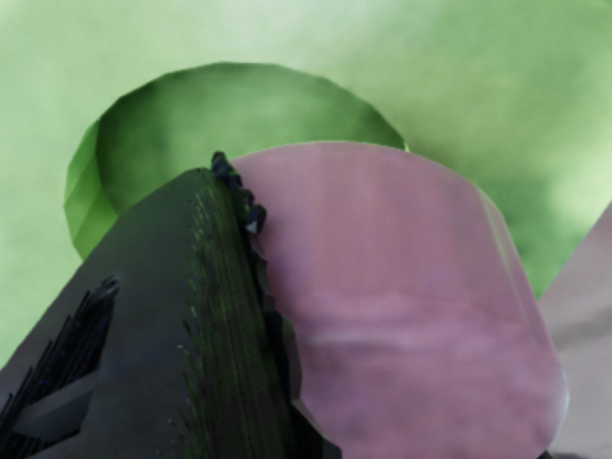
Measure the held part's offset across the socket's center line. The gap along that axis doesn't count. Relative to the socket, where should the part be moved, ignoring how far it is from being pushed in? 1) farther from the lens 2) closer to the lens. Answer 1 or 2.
2
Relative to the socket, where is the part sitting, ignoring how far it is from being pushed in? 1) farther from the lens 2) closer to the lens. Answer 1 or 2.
1
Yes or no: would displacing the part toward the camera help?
Yes
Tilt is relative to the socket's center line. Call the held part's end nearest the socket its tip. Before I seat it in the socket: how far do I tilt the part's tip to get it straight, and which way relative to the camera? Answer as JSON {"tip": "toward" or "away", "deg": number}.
{"tip": "away", "deg": 10}
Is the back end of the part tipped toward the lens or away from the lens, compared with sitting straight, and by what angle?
Away from the lens, 10°
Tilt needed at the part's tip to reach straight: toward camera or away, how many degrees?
Away, 10°
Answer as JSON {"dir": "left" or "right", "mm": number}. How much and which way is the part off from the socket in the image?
{"dir": "right", "mm": 11.2}
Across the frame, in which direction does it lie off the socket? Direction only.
right
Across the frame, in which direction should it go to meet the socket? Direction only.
left
